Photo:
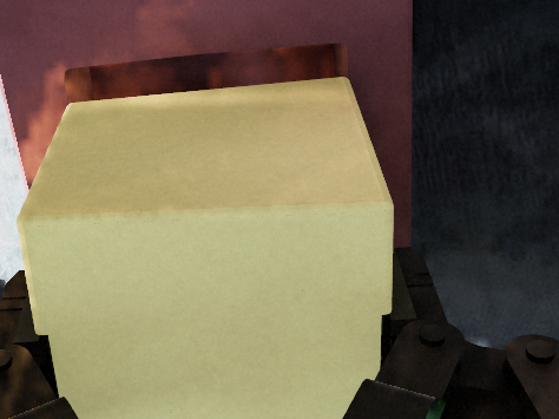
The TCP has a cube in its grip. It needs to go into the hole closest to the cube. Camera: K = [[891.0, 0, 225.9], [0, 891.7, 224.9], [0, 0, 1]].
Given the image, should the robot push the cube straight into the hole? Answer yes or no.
No. Swing the cube's rear end 4° to the far side, pivoting on its leading end. Shift the cube 6.3 mm to the near side. Then push it straight in.

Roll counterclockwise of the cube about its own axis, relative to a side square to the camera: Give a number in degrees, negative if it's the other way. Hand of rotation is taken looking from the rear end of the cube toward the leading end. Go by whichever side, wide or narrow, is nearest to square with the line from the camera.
4
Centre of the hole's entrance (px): (214, 184)
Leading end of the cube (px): (214, 216)
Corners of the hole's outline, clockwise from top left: (53, 68), (346, 39), (354, 284), (103, 305)
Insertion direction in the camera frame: [0.00, -0.51, 0.86]
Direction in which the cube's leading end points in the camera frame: [-0.02, -0.46, 0.89]
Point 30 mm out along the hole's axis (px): (213, 242)
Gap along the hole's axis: 6.5 mm
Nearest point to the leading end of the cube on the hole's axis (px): (214, 195)
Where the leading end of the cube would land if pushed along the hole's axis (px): (214, 204)
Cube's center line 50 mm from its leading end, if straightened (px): (212, 328)
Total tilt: 4°
